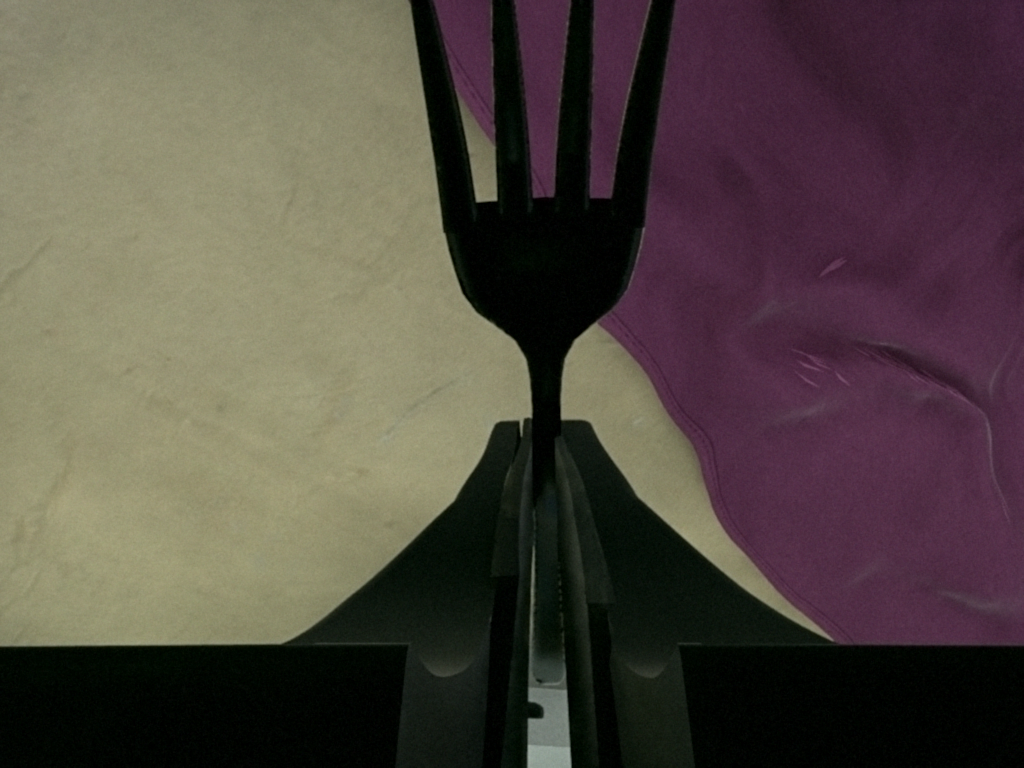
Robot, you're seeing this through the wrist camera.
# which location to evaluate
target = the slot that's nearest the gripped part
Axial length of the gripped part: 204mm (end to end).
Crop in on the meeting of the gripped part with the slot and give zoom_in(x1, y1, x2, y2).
zoom_in(480, 590, 650, 760)
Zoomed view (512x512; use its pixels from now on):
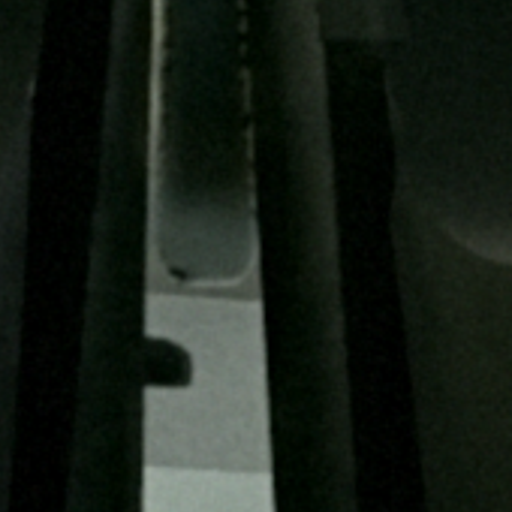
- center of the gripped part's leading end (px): (206, 279)
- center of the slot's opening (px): (130, 359)
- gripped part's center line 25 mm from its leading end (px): (206, 185)
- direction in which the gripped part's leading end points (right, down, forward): [0.03, 0.56, 0.83]
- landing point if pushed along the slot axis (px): (161, 325)
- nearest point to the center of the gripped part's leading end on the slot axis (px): (174, 315)

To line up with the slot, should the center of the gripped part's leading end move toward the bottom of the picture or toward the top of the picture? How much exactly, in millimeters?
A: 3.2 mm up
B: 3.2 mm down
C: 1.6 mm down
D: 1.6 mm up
B

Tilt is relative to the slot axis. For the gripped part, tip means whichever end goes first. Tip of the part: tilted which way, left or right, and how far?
17° to the right
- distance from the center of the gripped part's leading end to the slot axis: 4.4 mm
